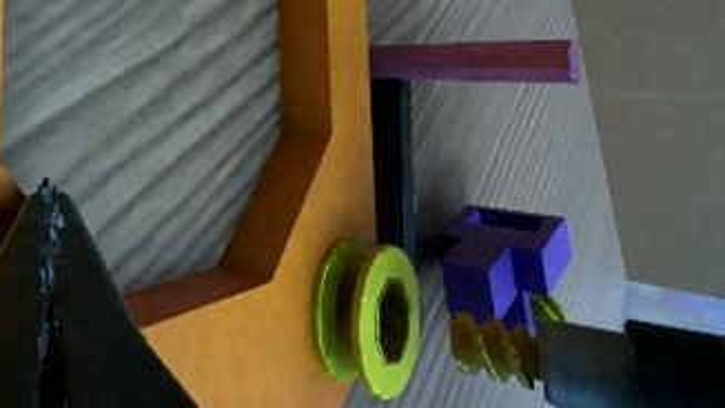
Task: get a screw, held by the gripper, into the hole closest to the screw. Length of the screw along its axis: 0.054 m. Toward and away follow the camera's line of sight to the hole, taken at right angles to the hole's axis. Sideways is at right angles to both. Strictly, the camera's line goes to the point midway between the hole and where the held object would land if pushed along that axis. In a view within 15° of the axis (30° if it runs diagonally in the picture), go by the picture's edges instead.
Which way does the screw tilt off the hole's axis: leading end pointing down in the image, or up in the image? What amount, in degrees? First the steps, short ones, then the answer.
Leading end at (451, 339)
30 mm back along its center line: (651, 384)
If it were straight, that would be at (652, 401)
The difference has a component of 17.5 px up in the image
At about 6.11 px/mm, that's 17.5 / 6.11 = 2.9 mm
Its rear end leans asin(2.9 / 30) = 6° that way, so its leading end points down in the image
=> Down, 6°
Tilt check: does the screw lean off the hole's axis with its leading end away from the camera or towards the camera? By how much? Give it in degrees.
Towards, 11°
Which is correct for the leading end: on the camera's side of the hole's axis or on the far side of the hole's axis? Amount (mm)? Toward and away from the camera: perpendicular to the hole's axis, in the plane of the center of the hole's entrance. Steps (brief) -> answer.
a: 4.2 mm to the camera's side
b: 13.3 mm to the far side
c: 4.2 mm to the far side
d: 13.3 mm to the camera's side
Leading end at (451, 339), hole at (394, 321)
Gap along the axis ≈ 12.7 mm
Pushed straight in, it lands at (387, 319)
Its miss has a component of 7.5 px towards the camera
Scale that way ≈ 1.78 px/mm
Offset = 7.5 / 1.78 = 4.2 mm
=> a
